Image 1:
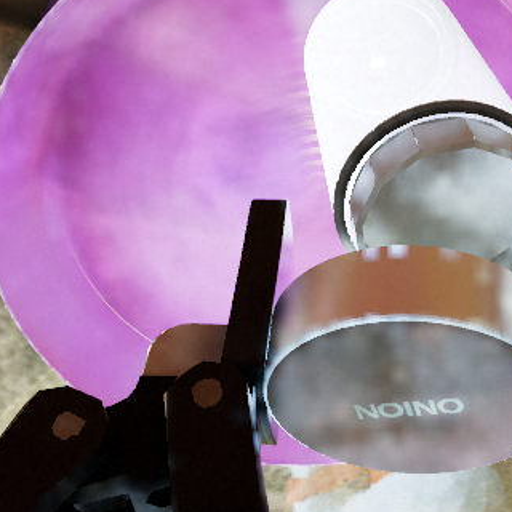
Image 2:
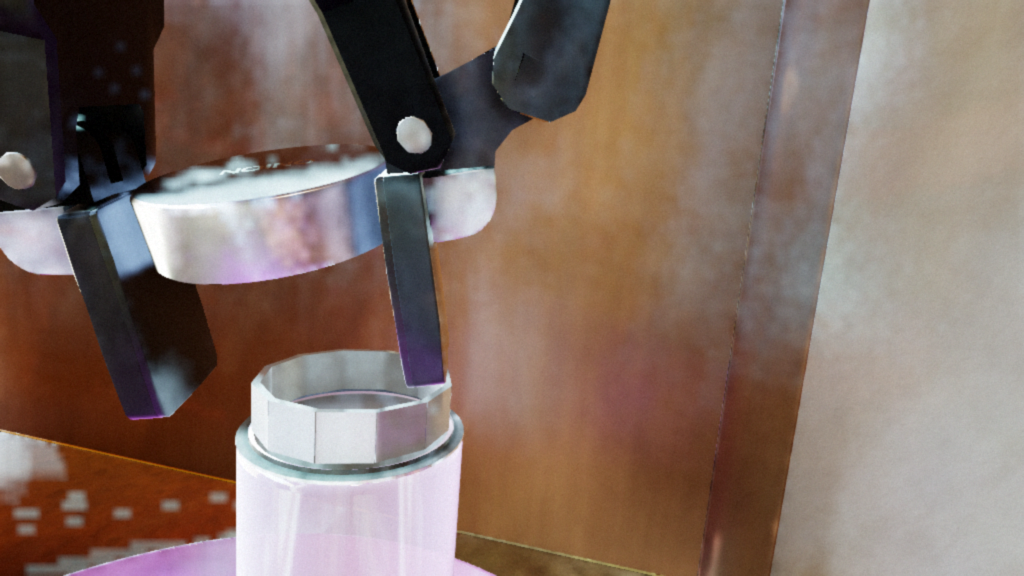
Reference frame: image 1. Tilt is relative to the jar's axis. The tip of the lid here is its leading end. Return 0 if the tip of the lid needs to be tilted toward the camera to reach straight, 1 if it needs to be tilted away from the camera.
1
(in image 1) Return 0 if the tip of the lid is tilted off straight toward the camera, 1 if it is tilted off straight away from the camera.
0
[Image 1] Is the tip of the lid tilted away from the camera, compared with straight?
No
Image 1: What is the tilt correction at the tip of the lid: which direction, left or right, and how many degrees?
Left, 13.9°
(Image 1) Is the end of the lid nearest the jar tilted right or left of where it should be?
right
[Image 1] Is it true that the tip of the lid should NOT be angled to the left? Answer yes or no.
no
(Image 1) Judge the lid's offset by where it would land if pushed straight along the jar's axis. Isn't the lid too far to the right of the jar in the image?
No
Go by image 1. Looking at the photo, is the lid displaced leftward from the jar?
Yes
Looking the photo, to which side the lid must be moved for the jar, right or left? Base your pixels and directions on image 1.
Right
